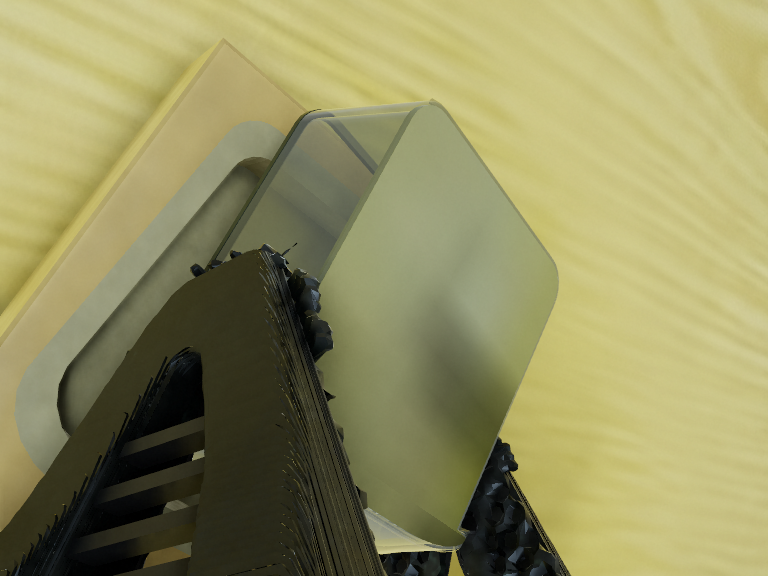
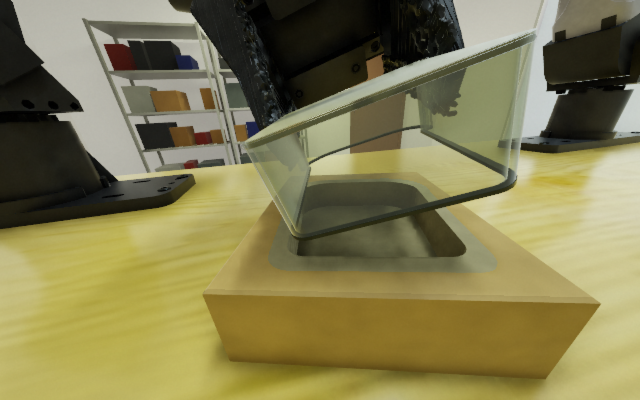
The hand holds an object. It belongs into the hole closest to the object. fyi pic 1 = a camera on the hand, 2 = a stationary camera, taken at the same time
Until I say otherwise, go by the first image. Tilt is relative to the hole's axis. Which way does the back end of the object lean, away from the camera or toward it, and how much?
Away from the camera, 17.6 degrees.
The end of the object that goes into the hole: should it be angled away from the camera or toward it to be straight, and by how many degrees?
Away from the camera, 17.6°
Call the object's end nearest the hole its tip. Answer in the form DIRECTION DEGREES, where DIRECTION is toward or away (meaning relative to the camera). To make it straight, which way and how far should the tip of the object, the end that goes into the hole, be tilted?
away 17.6
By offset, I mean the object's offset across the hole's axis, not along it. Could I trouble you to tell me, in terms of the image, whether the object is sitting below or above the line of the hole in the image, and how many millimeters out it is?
Above, 7 mm
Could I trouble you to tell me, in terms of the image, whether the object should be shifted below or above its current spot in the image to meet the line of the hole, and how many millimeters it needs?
Below, 7 mm
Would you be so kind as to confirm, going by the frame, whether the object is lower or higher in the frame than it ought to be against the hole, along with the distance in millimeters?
Higher, 7 mm
